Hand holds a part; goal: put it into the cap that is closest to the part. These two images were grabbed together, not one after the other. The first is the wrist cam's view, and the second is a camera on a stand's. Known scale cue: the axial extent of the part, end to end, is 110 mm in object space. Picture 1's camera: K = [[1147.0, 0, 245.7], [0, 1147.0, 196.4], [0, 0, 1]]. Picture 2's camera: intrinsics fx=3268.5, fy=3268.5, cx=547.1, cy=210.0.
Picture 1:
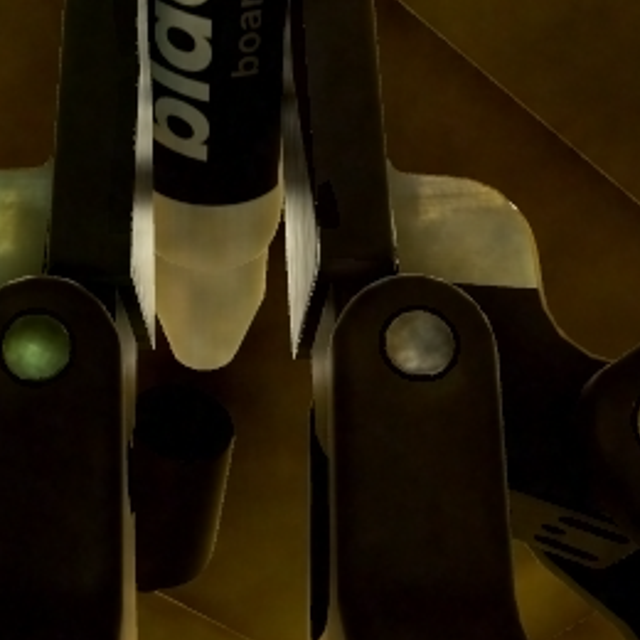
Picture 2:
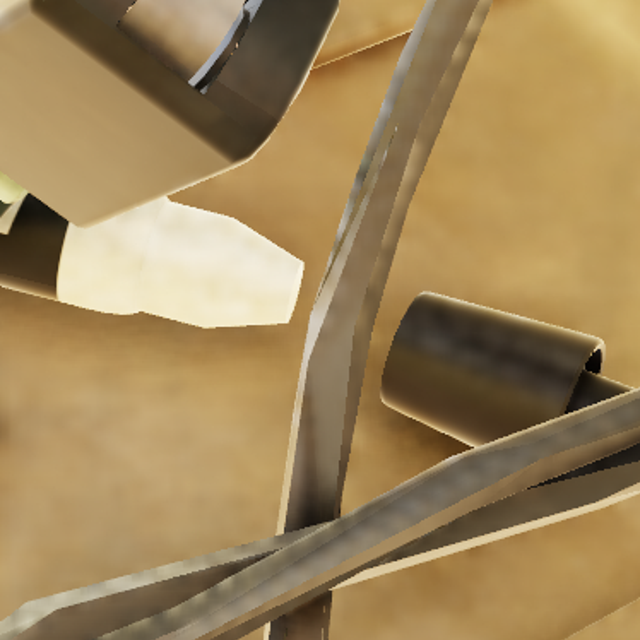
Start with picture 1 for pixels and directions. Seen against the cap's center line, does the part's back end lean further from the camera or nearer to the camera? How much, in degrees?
Nearer, 4 deg

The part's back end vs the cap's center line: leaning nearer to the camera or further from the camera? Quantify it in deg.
Nearer, 4 deg

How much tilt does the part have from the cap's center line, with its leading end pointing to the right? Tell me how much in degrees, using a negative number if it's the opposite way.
10

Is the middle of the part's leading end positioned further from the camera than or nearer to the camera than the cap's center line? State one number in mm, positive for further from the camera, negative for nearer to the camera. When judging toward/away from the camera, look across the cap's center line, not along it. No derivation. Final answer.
-2.3

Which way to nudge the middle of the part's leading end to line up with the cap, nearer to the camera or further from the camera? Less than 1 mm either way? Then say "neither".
Further

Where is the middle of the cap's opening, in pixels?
[180, 423]

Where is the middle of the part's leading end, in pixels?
[204, 348]

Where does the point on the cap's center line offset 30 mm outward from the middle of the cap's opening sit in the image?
[226, 249]

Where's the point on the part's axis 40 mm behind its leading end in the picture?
[213, 74]

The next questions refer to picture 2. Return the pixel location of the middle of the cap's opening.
[406, 348]

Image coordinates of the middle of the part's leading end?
[294, 292]

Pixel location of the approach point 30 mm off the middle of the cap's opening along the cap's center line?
[192, 269]

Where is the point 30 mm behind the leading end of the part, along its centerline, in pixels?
[67, 233]

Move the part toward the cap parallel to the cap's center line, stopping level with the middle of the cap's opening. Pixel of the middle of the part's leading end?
[408, 334]

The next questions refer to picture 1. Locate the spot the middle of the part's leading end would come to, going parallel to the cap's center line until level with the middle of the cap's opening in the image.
[180, 435]

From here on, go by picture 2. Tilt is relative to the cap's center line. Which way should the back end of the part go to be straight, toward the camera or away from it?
Away from the camera, by 9°.

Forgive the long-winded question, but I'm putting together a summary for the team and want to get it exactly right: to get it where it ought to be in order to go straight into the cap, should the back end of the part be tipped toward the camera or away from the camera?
Away
